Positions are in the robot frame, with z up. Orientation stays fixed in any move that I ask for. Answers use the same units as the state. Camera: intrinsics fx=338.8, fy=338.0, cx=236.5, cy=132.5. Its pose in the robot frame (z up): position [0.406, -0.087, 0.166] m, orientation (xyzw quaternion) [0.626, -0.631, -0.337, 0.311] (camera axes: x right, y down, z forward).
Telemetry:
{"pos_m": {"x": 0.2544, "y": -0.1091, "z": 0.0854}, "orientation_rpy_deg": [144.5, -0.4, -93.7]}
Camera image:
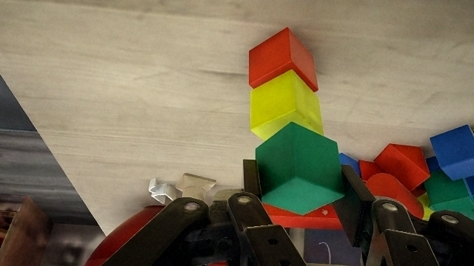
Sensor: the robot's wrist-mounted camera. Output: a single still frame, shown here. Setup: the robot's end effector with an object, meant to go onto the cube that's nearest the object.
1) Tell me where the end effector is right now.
{"x": 0.2544, "y": -0.1091, "z": 0.0854}
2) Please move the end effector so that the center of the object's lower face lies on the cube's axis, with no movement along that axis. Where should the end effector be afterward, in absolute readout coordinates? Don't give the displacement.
{"x": 0.2477, "y": -0.1066, "z": 0.0854}
